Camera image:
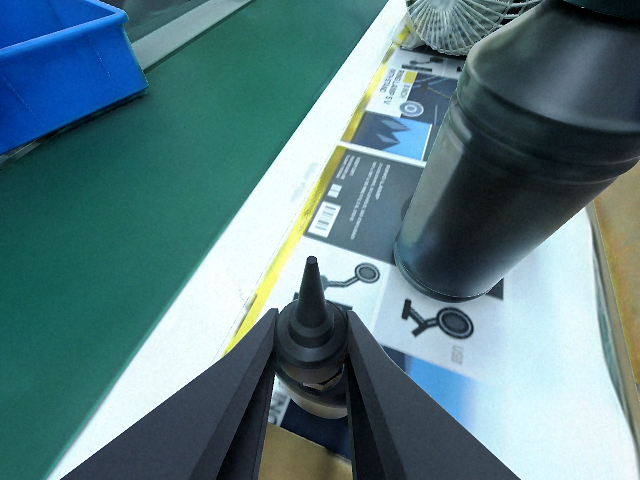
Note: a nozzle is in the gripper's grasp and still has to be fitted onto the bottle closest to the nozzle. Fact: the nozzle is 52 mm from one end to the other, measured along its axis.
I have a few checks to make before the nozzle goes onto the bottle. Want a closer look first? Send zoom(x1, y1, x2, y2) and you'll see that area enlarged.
zoom(230, 230, 410, 410)
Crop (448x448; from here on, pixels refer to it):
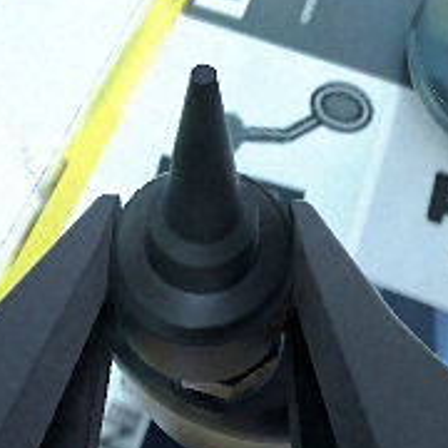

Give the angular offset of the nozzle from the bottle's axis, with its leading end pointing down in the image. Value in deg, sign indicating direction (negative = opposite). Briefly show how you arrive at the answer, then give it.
Leading end at [202, 291]
50 mm back along its center line: [203, 86]
If it were straight, that would be at [195, 149]
The difference has a component of 65.2 px up in the image
At about 9.27 px/mm, that's 65.2 / 9.27 = 7.0 mm
Its top leans asin(7.0 / 50) = 8° that way, so its leading end points down in the image
Answer: 8

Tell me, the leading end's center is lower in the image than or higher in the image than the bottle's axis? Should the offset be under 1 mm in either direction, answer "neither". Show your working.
Leading end at [202, 291], bottle at [221, 312]
Gap along the axis ≈ 5.0 mm
Pushed straight on, it lands at [202, 299]
Its miss has a component of 12.7 px up in the image
Scale that way ≈ 6.7 px/mm
Offset = 12.7 / 6.7 = 1.9 mm
Answer: higher

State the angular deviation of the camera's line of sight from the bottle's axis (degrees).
13

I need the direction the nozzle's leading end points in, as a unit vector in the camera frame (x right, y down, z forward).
[-0.02, 0.68, 0.73]

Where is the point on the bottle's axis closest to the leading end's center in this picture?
[221, 304]
